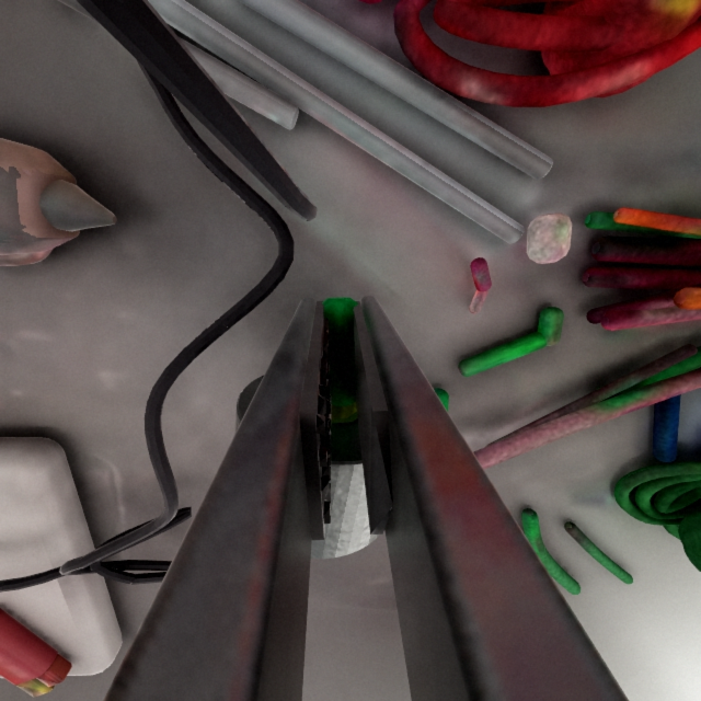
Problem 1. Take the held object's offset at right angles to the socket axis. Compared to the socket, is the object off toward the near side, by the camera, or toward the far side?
Toward the near side, 3.0 mm.
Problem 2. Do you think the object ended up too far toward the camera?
Yes
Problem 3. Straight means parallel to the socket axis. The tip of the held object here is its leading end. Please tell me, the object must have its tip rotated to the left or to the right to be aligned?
To the left.
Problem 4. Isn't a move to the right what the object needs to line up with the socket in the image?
No
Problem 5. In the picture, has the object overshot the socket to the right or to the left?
It has overshot to the right.
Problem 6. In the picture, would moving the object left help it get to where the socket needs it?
Yes
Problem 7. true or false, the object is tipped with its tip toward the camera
true
